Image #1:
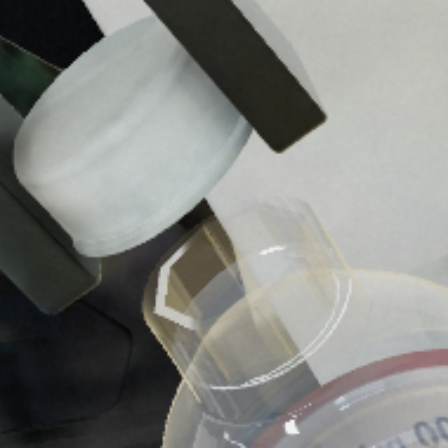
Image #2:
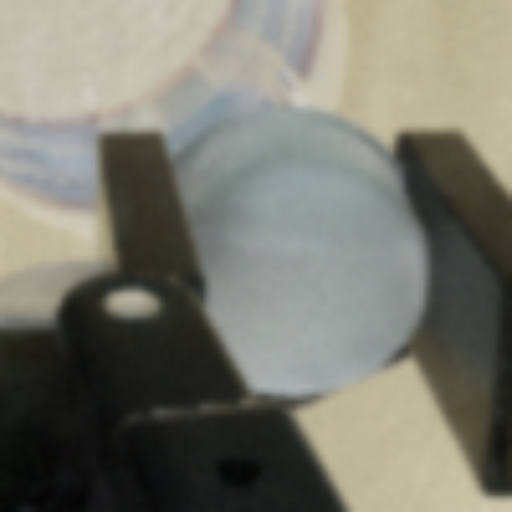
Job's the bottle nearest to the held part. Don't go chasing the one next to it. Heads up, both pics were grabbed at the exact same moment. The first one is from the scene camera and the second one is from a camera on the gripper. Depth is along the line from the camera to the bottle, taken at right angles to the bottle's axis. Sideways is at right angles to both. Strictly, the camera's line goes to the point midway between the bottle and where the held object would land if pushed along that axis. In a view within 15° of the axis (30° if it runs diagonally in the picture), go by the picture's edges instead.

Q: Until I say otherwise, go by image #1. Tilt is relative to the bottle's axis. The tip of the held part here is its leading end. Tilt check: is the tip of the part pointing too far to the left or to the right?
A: right

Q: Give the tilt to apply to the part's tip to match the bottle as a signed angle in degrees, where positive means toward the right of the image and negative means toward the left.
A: -9.6°
